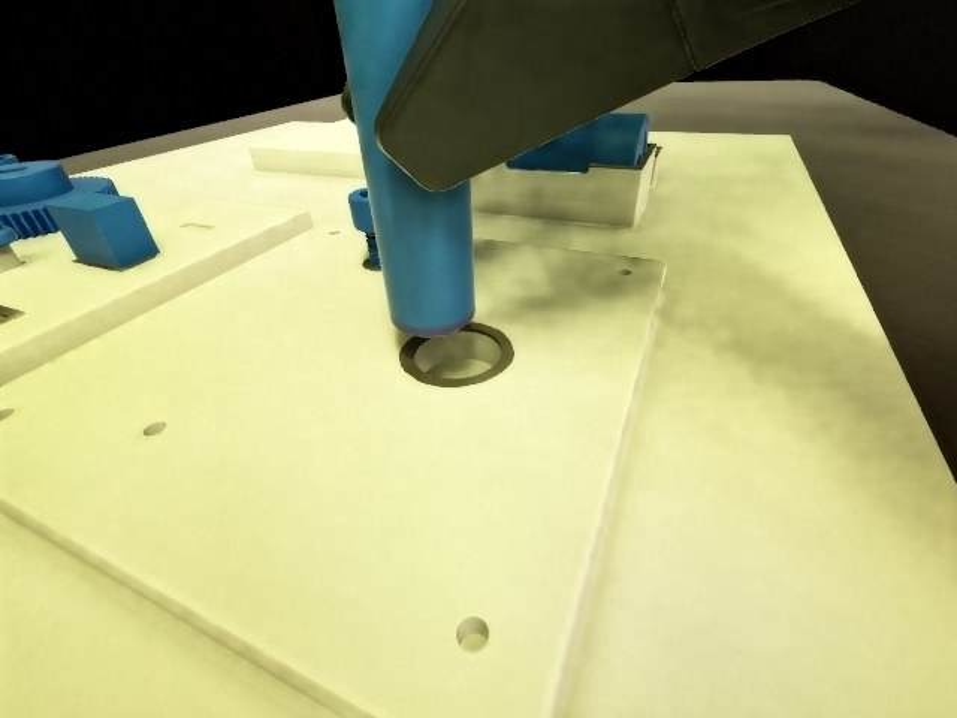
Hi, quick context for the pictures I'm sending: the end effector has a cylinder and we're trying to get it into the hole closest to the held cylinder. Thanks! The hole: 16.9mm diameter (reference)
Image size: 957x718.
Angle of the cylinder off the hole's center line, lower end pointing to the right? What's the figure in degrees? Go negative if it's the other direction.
-0.8
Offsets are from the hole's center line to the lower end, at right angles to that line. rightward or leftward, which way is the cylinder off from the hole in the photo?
leftward
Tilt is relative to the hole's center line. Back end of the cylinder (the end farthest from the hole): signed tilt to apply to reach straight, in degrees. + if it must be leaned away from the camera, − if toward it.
3.1°
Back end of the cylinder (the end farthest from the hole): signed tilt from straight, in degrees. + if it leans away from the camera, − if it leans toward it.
-3.1°
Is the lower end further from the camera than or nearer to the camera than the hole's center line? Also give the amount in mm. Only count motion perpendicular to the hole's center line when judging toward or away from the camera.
further, 3 mm
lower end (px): x=433, y=313
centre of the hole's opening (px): x=457, y=351
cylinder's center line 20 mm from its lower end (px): x=422, y=209
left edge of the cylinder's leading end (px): x=390, y=317
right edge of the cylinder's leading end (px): x=475, y=310
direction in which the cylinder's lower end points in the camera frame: [0.03, 0.78, 0.63]
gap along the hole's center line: 7 mm
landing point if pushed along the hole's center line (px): x=436, y=344
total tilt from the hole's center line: 3.2°
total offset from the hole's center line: 5 mm
